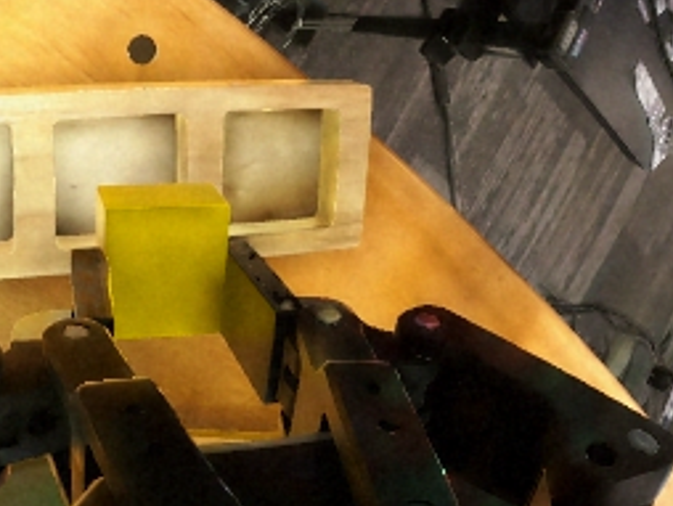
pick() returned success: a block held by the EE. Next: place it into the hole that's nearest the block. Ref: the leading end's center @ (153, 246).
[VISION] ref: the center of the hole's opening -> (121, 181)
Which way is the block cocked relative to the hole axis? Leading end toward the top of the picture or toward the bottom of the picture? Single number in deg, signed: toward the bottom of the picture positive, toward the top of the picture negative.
-4

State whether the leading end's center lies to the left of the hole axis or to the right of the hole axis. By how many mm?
Left, 0.2 mm

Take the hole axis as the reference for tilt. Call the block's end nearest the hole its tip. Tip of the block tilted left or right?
Right

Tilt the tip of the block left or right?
Left

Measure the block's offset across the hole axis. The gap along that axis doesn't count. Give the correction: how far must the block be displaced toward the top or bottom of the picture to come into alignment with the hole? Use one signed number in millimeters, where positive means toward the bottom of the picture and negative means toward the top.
-8.1 mm

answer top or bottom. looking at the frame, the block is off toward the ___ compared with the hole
bottom

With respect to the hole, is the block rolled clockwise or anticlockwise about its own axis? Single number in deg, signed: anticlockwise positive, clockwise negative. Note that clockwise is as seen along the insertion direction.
-1
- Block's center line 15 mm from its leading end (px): (165, 271)
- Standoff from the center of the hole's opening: 36.1 mm
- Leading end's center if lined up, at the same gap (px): (155, 214)
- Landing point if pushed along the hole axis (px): (120, 209)
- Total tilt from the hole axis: 6 degrees
